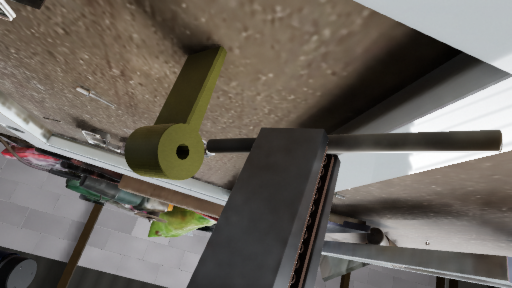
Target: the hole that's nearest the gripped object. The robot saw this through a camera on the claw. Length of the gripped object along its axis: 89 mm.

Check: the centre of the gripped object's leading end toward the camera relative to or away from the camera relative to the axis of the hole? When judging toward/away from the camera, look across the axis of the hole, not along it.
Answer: Toward
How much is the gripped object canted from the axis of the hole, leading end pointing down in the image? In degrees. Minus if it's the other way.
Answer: 1
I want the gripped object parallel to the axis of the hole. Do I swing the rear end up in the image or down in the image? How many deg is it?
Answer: Down, 1 degree
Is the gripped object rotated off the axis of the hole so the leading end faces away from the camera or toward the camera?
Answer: Toward
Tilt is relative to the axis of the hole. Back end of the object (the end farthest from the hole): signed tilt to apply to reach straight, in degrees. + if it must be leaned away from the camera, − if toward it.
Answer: -8°
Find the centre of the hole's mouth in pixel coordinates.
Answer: [182, 151]
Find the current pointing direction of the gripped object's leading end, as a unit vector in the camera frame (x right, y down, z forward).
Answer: [-0.85, 0.02, 0.52]
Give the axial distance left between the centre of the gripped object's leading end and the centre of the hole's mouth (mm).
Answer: 21 mm
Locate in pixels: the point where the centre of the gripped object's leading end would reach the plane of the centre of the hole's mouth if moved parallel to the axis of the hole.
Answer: [177, 146]
